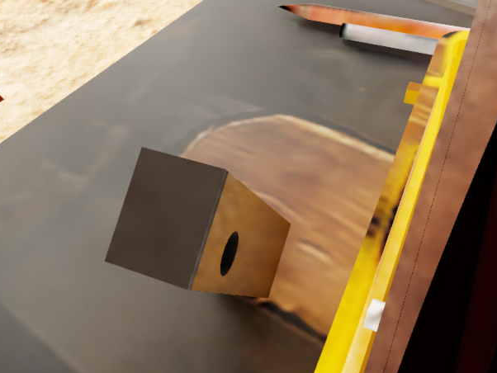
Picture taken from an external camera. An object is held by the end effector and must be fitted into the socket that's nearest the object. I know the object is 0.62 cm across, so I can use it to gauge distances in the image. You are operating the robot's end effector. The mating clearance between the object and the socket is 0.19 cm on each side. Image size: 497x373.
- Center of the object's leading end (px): (366,312)
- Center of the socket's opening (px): (229,253)
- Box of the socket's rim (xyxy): [220, 231, 238, 276]
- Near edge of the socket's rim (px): (223,251)
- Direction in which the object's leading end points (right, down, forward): [-0.91, -0.31, 0.28]
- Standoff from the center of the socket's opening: 30 mm
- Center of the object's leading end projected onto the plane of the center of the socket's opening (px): (230,267)
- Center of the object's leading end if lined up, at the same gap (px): (370,298)
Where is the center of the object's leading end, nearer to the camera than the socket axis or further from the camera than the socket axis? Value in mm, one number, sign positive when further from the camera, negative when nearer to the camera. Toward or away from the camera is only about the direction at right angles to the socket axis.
4
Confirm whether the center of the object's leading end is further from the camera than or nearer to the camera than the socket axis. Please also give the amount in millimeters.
4 mm further
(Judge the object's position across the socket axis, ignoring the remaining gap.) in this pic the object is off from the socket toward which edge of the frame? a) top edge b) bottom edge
b
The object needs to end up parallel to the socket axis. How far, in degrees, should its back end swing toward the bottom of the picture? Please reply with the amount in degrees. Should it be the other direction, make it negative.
-2
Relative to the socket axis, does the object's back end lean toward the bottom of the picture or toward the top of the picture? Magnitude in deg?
2° down
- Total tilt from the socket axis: 3°
